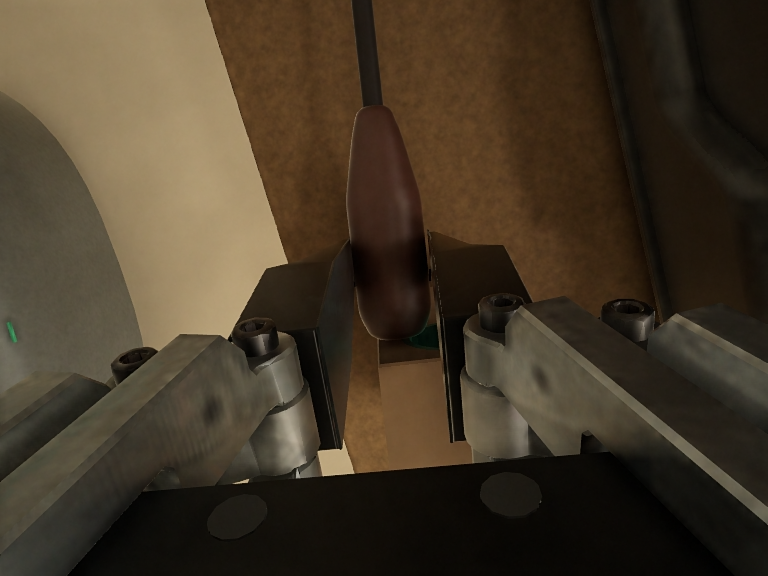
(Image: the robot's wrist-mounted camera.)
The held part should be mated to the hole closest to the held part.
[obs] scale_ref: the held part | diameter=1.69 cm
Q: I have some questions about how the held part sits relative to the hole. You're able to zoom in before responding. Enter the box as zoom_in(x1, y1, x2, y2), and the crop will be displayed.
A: zoom_in(210, 70, 610, 470)
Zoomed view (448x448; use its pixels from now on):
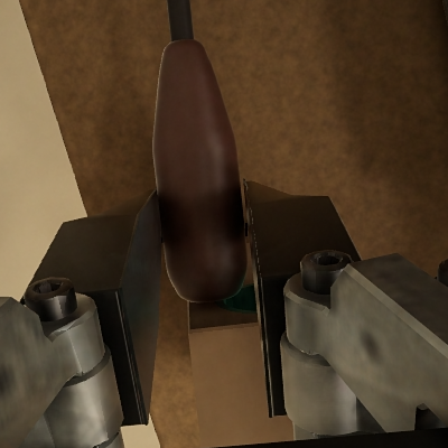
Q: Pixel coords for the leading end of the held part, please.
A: (210, 297)
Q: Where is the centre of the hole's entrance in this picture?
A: (276, 295)
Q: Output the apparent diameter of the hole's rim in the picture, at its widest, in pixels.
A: 108
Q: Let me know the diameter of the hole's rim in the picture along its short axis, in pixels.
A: 29
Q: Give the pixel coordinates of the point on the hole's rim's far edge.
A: (272, 282)
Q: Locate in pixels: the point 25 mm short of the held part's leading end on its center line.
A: (197, 177)
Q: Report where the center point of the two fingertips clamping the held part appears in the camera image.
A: (200, 195)
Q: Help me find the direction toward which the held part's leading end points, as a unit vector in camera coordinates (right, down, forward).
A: [0.11, 0.99, 0.12]
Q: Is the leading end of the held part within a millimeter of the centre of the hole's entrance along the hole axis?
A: yes
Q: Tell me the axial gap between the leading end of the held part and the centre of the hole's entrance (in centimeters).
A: 0.0
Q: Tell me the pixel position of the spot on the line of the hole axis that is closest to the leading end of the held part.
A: (276, 293)
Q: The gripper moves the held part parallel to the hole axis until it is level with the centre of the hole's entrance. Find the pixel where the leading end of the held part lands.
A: (210, 300)
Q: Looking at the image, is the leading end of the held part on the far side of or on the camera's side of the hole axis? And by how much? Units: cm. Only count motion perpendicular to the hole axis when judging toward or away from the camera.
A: 0.1 cm to the far side
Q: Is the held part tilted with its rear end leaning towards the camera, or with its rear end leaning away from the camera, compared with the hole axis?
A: away
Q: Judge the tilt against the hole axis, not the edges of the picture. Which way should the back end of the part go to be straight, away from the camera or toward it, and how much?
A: Toward the camera, 3 degrees.
